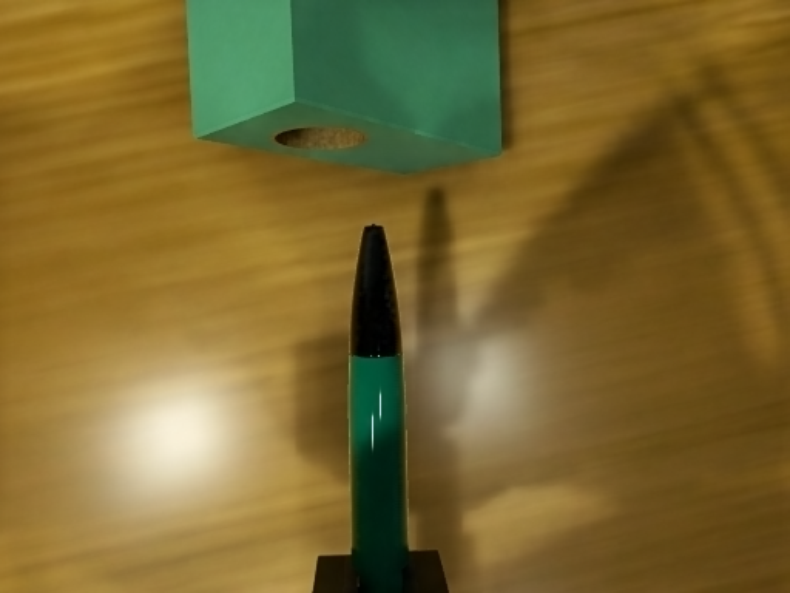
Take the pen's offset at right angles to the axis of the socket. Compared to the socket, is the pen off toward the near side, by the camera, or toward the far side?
Toward the near side, 5 mm.
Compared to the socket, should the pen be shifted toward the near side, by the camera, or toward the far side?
Toward the far side, 5 mm.
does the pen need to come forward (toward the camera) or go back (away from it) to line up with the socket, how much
back, 5 mm
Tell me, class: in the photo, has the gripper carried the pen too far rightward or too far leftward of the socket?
It has carried it too far rightward.
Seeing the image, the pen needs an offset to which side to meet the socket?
The left
